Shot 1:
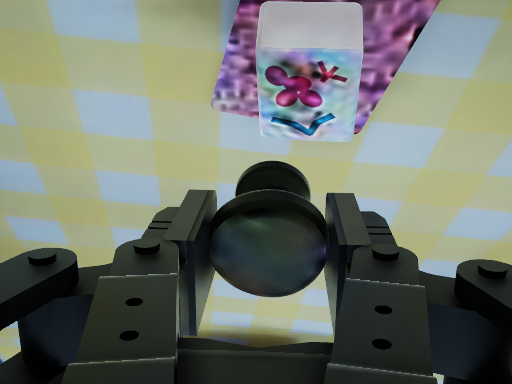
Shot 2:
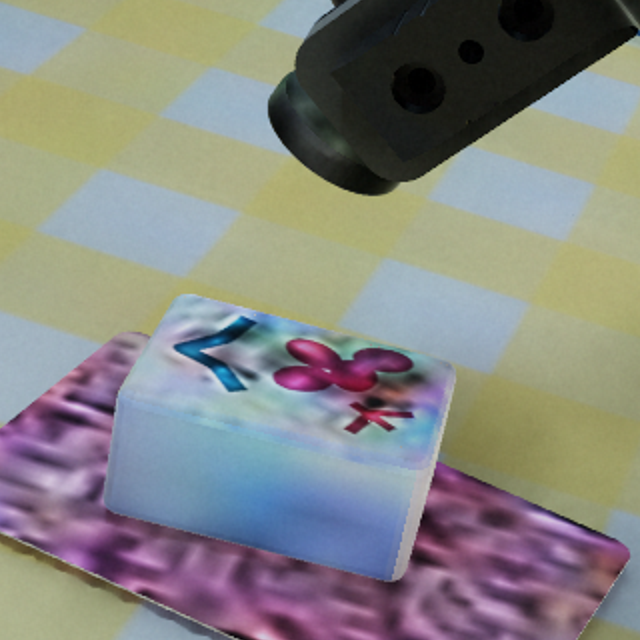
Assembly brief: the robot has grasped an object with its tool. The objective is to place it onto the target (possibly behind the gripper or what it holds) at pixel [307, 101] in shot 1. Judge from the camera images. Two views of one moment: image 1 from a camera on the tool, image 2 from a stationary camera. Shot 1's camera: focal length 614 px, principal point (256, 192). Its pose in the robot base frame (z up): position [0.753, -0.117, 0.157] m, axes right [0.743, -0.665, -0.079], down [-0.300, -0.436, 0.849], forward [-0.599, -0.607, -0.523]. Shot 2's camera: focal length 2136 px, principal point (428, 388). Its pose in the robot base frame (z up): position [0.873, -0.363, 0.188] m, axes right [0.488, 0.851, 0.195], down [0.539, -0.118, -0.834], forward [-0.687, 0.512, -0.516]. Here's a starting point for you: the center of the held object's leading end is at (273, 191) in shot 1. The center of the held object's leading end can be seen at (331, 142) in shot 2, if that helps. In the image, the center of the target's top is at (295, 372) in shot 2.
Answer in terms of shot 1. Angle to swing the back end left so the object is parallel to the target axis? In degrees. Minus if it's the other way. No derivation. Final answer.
1

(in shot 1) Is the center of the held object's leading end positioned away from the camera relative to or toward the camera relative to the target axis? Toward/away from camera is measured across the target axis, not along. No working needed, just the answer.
Away

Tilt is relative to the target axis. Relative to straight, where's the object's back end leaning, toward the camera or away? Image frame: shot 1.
It's leaning toward the camera.

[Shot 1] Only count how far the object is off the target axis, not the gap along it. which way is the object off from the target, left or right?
left

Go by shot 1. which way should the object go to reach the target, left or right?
right
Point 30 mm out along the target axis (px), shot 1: (303, 184)
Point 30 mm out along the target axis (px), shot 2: (333, 180)
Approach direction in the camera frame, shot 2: [-0.20, 0.83, 0.52]
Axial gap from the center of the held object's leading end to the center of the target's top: 31 mm
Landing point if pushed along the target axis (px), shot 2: (293, 340)
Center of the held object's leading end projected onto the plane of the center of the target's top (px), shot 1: (279, 104)

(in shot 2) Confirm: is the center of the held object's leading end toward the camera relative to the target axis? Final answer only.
No

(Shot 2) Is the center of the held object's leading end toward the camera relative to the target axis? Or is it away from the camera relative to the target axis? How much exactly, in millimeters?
Away, 8 mm
